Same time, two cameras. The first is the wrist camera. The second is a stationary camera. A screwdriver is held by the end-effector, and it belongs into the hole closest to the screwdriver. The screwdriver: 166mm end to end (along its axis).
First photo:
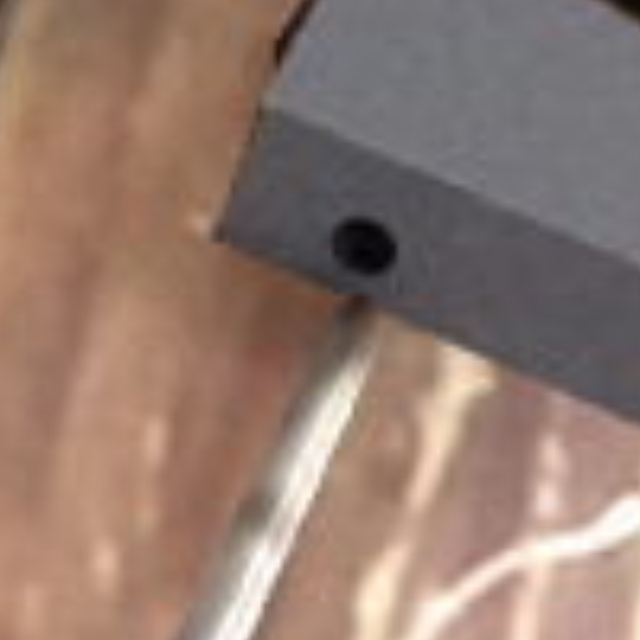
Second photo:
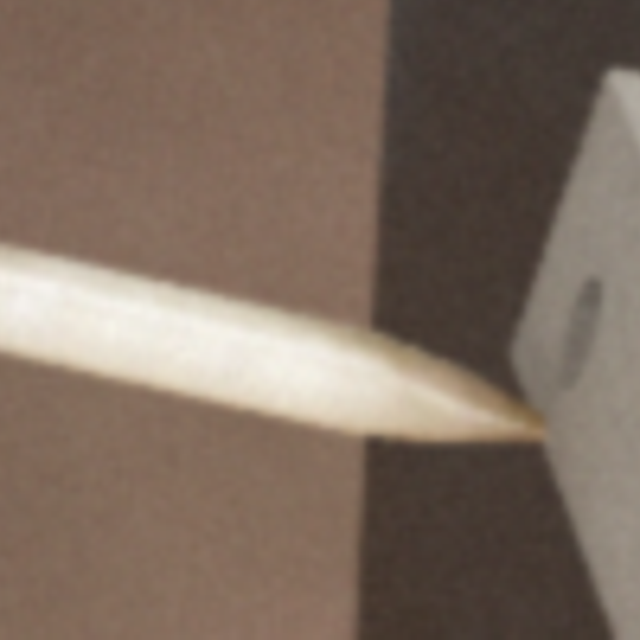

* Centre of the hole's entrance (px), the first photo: (363, 246)
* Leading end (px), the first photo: (368, 298)
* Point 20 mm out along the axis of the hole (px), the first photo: (289, 399)
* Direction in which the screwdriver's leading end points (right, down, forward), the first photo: [0.35, -0.61, 0.72]
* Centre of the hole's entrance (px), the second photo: (580, 333)
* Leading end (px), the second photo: (543, 425)
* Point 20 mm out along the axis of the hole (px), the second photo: (183, 233)
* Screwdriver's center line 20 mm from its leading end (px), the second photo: (141, 330)
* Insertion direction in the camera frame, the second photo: [0.92, 0.28, 0.27]
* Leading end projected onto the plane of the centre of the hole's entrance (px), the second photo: (559, 429)
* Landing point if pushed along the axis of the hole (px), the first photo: (371, 292)
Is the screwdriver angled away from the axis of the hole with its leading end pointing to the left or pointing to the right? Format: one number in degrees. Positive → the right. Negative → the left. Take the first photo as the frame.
0
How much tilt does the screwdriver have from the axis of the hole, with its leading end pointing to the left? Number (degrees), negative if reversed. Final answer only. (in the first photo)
0
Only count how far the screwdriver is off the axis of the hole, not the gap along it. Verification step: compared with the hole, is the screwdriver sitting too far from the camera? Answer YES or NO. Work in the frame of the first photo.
YES
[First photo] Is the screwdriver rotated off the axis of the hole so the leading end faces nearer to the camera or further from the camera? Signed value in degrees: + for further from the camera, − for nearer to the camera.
-1
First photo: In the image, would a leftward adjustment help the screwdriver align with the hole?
Yes
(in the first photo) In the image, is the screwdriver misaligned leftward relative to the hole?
No
